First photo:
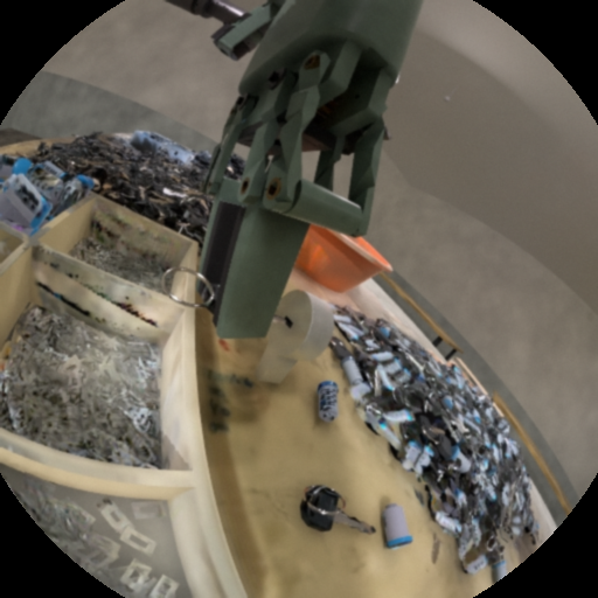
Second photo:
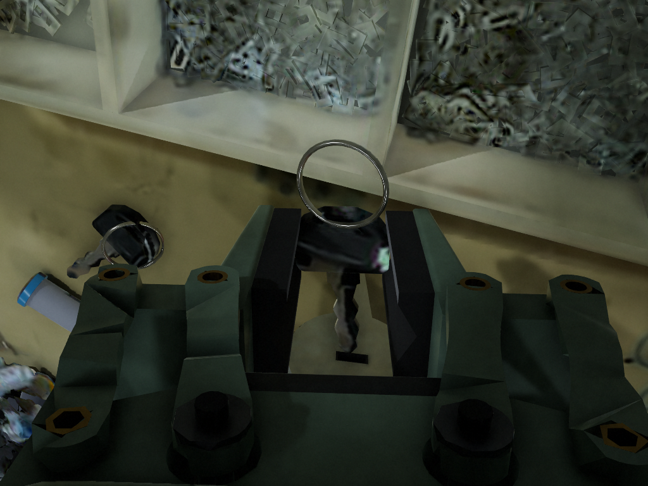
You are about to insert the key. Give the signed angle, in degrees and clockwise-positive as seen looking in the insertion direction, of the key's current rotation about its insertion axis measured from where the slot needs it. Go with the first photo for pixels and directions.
+4.8°
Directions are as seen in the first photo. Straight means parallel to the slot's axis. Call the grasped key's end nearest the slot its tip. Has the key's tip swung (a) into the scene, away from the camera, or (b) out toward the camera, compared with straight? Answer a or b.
a
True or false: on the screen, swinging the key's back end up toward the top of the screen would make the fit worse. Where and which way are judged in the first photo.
False
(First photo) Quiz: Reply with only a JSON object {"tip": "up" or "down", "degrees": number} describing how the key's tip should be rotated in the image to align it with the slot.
{"tip": "down", "degrees": 1.8}
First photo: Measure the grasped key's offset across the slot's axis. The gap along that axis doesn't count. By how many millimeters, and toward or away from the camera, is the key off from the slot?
1.5 mm toward the camera.
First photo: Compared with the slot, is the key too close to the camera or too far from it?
Too close
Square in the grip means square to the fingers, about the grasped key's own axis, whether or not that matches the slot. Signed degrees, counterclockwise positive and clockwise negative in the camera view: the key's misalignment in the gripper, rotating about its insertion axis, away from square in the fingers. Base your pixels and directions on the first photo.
-5.8°
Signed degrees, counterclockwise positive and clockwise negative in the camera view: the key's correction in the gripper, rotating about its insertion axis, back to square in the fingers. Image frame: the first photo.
5.8°
